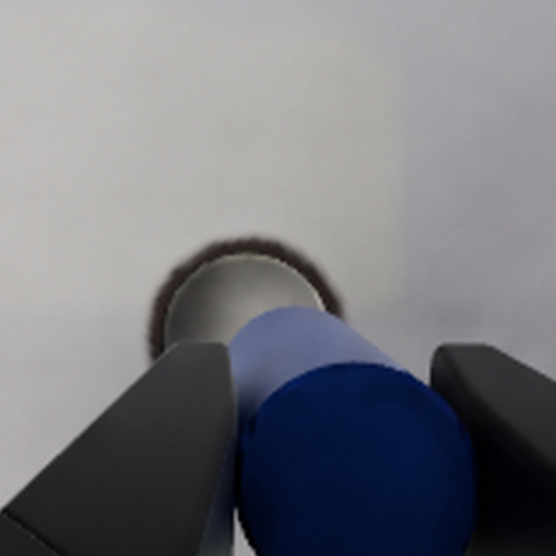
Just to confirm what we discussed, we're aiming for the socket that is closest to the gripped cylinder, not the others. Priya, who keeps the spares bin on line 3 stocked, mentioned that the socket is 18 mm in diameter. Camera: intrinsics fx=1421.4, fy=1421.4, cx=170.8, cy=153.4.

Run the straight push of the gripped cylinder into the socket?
Not yet. Shift the gripped cylinder 4.5 mm left and 3.3 mm up in the image. Then guide it straight in.
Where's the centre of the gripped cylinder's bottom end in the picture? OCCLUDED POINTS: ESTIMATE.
(297,387)
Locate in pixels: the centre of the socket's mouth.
(246,337)
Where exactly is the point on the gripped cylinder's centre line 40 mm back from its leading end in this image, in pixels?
(343,461)
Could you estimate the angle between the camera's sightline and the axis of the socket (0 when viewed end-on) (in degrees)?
6.1°
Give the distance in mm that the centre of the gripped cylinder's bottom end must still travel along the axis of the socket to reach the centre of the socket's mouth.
Hard to tell from nearly end-on: about 4 to 20 mm. A look from the side would settle it.
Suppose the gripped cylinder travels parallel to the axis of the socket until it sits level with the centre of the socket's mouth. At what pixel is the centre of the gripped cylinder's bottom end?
(288,368)
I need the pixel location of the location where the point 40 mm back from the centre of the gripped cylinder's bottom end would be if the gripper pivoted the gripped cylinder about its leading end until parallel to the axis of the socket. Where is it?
(337,466)
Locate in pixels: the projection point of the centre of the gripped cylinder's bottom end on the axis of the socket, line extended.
(251,353)
